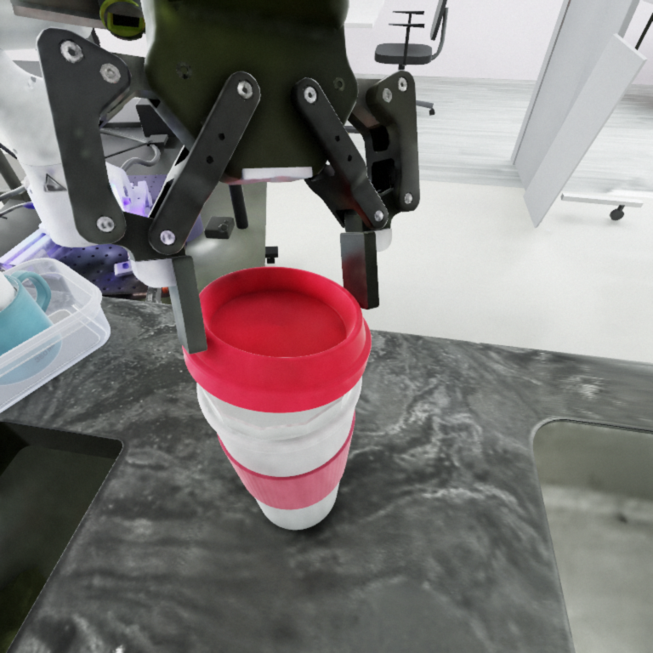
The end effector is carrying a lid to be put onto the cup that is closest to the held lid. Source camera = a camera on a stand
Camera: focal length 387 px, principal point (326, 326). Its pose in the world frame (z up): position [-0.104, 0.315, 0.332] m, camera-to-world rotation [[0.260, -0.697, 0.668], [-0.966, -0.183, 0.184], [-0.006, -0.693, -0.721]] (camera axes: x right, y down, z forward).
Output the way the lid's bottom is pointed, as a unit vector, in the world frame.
[-0.19, 0.08, -0.98]
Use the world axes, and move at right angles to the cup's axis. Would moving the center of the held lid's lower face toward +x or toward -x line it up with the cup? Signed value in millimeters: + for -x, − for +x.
-0.2
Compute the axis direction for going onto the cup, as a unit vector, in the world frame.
[0.00, 0.00, -1.00]
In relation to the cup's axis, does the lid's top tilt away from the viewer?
Yes
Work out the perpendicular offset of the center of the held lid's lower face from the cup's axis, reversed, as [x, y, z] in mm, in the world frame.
[0.2, 1.4, 0.0]
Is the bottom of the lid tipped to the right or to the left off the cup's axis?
Left
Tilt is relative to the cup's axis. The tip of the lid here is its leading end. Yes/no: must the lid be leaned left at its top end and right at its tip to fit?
yes
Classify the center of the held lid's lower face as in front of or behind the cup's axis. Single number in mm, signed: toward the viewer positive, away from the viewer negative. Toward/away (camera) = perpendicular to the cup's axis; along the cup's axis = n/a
+0.8
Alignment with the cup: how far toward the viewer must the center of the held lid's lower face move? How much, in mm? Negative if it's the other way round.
-0.8
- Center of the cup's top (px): (278, 361)
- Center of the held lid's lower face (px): (278, 343)
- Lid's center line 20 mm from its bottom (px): (280, 311)
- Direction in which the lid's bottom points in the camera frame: [-0.12, 0.80, 0.59]
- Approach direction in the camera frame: [0.01, 0.69, 0.72]
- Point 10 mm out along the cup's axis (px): (276, 348)
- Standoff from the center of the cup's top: 14.5 mm
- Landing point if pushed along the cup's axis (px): (281, 361)
